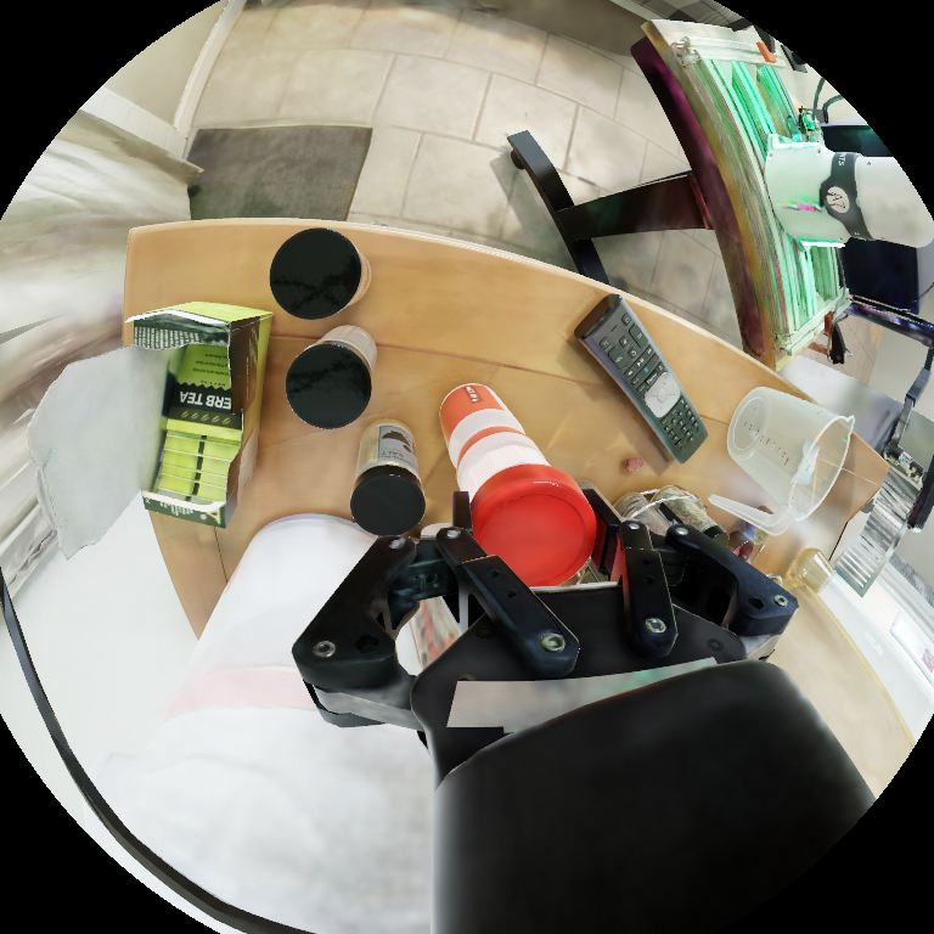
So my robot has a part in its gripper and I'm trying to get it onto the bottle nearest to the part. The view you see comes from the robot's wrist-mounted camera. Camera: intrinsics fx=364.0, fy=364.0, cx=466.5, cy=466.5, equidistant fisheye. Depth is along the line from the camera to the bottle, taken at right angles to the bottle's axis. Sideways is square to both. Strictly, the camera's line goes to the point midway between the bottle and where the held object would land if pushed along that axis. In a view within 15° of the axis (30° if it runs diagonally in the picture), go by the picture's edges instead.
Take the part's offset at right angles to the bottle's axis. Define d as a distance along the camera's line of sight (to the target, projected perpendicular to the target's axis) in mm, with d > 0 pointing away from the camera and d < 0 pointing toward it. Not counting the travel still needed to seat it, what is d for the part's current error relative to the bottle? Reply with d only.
-1.9

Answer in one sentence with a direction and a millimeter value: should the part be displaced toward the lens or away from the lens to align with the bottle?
It should be displaced 1.9 mm away from the lens.

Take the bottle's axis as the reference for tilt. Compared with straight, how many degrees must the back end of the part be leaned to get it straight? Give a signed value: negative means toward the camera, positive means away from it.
+13°

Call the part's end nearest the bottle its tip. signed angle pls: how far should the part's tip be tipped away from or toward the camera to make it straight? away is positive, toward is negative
-13°

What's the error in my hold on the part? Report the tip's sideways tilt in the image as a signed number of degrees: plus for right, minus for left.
6°
